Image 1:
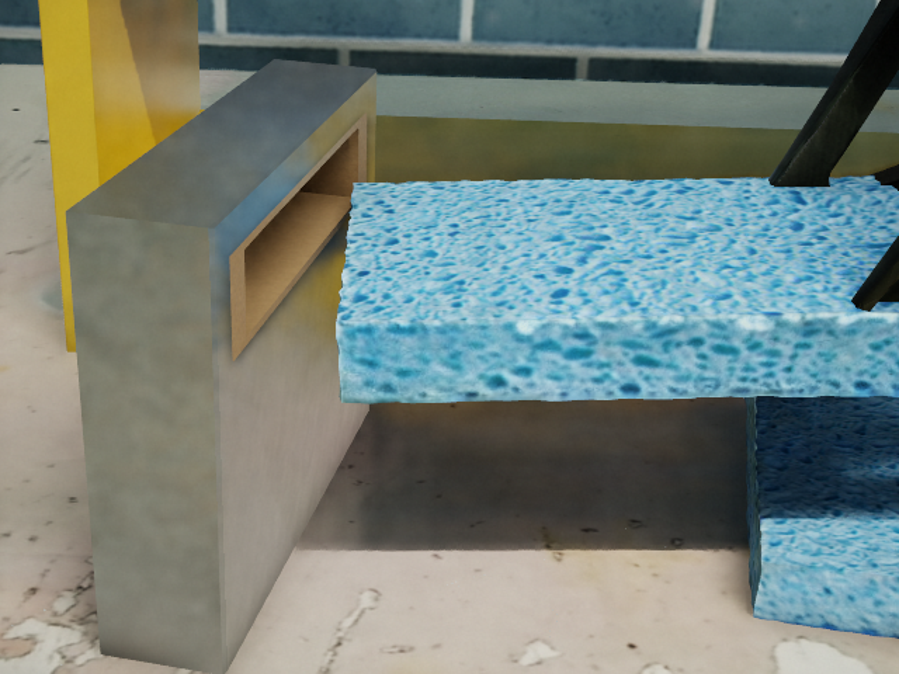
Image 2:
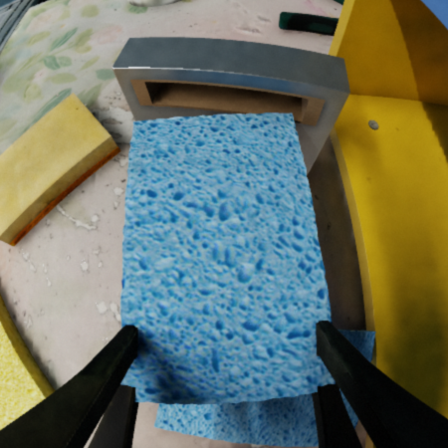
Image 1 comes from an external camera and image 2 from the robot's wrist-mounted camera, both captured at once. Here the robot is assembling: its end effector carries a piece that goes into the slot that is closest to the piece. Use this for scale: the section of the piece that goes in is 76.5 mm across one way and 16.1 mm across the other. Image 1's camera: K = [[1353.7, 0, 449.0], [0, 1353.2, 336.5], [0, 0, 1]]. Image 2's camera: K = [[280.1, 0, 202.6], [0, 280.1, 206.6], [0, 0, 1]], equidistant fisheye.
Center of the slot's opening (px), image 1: (309, 219)
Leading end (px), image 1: (343, 279)
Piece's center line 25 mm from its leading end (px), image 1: (469, 278)
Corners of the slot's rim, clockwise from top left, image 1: (359, 126), (357, 198), (246, 337), (244, 248)
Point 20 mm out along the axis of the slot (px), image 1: (406, 230)
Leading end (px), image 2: (213, 124)
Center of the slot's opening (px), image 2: (225, 98)
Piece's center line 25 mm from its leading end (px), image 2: (216, 167)
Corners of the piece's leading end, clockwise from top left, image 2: (132, 121), (292, 110), (286, 131), (140, 140)
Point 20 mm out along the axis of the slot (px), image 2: (218, 132)
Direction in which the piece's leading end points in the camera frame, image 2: [-0.04, -0.92, 0.39]
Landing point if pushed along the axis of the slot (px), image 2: (216, 111)
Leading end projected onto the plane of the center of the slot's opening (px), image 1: (302, 274)
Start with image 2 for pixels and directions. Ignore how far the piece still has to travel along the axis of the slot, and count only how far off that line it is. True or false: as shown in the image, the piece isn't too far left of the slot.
False
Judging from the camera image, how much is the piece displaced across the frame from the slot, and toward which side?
3.0 mm toward the left
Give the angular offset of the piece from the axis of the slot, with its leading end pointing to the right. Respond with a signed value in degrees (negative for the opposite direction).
-13
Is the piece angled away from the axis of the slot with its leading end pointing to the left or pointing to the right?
Left
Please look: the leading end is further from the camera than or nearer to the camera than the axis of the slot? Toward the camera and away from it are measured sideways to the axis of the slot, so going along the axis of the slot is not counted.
Further
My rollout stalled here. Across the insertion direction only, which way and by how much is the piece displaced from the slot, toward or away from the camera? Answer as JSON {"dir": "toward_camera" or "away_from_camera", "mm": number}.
{"dir": "away_from_camera", "mm": 10.6}
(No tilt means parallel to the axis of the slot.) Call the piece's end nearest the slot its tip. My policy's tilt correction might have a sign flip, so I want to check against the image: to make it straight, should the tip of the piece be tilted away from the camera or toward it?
The tip should be tilted toward the camera.
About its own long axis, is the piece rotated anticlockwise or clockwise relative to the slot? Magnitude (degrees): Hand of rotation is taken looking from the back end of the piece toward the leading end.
0°
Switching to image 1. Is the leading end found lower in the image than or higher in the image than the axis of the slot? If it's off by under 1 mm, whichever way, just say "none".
Lower
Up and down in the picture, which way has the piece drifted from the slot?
Down
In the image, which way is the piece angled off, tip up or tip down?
Tip down
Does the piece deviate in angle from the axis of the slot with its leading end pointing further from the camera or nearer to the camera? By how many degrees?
Nearer, 12°
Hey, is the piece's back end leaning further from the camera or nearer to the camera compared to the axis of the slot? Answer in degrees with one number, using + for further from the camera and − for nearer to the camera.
12
